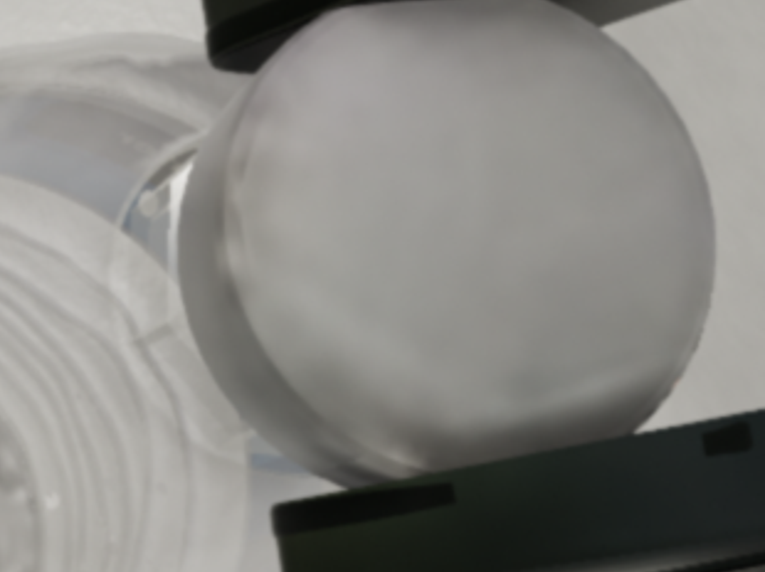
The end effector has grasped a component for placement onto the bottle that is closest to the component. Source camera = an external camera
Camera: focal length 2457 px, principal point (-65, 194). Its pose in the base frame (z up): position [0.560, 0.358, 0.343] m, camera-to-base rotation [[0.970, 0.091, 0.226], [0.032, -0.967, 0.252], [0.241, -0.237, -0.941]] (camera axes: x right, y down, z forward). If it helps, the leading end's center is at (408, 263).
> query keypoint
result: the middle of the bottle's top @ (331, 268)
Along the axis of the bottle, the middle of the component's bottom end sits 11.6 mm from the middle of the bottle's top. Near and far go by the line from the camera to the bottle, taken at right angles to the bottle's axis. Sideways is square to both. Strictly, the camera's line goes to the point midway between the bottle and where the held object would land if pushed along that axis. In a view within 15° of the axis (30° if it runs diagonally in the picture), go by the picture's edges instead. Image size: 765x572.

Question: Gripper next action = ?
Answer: Swing the component's rear end 7 degrees away from the camera, pivoting on its leading end. Shift the component 1.9 mm up in the image. Then guide it straight on.
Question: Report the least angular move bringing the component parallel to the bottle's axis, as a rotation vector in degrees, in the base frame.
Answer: [-2, 7, 0]
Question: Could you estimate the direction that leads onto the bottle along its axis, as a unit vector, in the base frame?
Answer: [0.00, 0.00, -1.00]
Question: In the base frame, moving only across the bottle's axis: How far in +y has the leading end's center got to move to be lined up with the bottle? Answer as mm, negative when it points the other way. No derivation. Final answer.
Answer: 2.1
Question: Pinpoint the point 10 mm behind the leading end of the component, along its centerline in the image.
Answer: (463, 230)
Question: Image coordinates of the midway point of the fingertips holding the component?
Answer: (348, 281)
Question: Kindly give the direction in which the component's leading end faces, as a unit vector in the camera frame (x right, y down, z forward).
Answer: [-0.13, 0.22, 0.97]
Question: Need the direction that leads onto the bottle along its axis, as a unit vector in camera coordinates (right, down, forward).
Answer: [-0.24, 0.24, 0.94]
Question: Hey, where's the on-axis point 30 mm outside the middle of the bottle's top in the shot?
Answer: (548, 154)
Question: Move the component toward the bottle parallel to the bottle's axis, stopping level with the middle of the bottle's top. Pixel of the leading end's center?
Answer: (334, 300)
